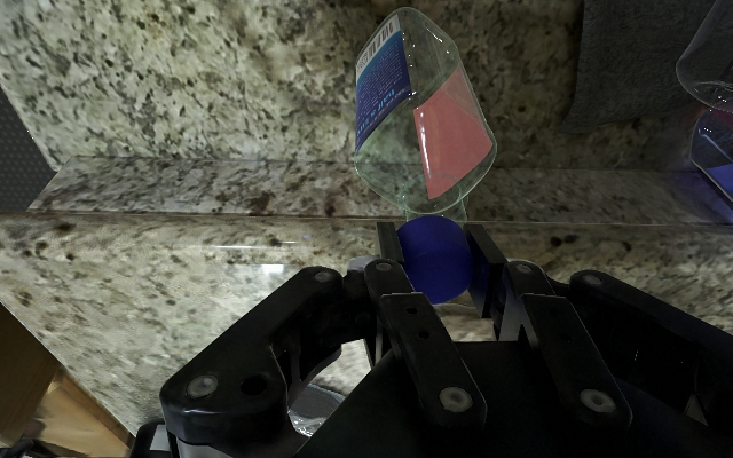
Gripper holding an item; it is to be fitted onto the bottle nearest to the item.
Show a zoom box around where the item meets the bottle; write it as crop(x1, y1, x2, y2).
crop(310, 150, 460, 300)
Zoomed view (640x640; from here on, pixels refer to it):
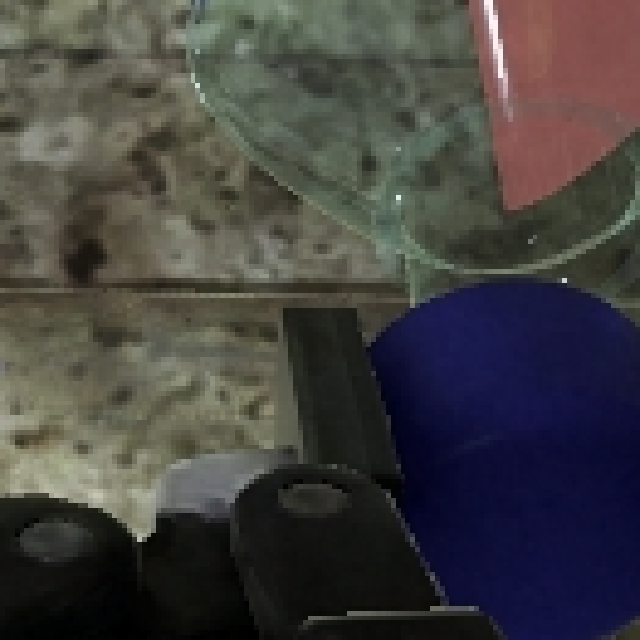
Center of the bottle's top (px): (540, 313)
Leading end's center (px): (500, 414)
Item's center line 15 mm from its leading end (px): (525, 517)
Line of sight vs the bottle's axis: 45°
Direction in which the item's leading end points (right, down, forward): [-0.02, -0.57, 0.82]
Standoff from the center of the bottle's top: 12.9 mm
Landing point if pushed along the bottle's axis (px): (485, 319)
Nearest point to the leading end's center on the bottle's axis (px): (558, 407)

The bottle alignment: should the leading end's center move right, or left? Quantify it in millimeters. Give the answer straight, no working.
5.5 mm right

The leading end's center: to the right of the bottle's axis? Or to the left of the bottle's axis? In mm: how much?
5.5 mm left

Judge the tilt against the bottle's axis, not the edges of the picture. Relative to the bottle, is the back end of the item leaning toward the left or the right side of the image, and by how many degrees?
Toward the right side, 3 degrees

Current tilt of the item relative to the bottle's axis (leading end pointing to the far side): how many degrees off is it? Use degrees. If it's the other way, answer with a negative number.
10
